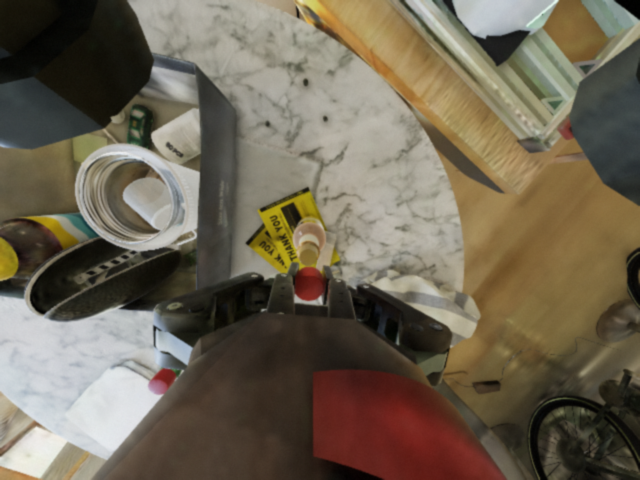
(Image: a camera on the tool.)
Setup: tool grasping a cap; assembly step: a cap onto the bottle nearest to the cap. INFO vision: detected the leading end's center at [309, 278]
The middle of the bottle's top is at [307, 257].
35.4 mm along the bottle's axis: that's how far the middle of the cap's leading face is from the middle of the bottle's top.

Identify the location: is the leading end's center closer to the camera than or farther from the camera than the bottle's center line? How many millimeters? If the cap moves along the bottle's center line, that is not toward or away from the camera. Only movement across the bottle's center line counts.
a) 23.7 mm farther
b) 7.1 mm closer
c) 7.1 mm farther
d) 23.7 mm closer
c

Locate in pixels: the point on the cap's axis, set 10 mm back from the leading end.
[308, 285]

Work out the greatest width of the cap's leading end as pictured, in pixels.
27 px

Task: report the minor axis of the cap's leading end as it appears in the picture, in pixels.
24 px

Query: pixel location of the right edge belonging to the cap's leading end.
[322, 279]

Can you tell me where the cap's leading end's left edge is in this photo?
[295, 278]

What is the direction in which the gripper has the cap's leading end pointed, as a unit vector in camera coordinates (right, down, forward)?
[-0.03, -0.35, 0.93]

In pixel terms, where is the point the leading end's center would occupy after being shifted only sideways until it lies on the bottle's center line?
[307, 270]

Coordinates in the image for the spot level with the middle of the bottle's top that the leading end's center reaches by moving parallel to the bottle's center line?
[309, 264]
